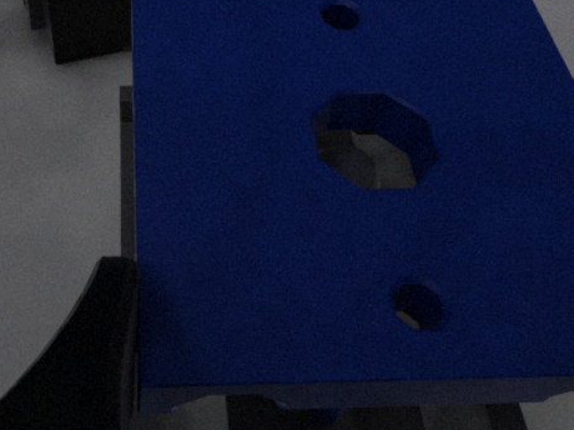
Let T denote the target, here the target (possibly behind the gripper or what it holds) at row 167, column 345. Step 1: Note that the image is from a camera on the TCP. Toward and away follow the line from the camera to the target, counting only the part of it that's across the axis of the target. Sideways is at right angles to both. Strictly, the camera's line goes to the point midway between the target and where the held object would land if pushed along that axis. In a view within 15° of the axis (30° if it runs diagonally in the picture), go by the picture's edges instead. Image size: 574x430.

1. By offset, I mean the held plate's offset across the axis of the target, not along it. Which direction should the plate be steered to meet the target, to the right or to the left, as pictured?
It should be steered to the left.

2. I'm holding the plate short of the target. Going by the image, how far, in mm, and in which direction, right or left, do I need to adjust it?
2.8 mm, left

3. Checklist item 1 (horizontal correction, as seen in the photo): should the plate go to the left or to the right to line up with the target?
Left

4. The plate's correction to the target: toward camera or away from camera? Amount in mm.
Away from camera, 2.6 mm.

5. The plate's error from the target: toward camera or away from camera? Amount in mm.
Toward camera, 2.6 mm.

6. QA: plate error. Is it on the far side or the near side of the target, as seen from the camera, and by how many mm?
Near side, 2.6 mm
